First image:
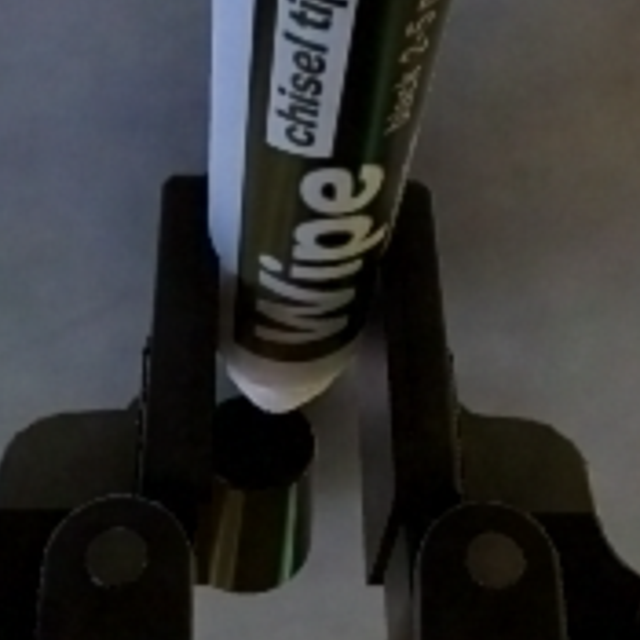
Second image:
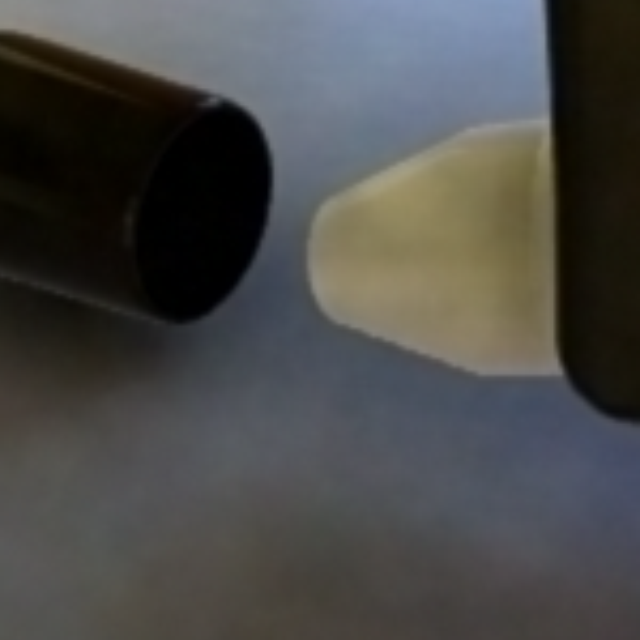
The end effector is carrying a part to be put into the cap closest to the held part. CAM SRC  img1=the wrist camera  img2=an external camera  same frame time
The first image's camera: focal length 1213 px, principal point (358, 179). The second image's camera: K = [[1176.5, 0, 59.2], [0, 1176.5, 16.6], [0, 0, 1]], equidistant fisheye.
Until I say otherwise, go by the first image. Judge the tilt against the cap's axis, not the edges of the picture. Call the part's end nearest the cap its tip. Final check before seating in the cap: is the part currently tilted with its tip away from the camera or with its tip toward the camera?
It is tilted with its tip 17° away from the camera.
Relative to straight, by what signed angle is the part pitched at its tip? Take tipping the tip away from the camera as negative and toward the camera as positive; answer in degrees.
-17°
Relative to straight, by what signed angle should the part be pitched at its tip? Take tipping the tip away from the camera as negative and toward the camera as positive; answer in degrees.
+17°
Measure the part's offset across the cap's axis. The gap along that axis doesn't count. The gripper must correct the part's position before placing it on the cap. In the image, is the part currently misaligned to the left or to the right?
To the right
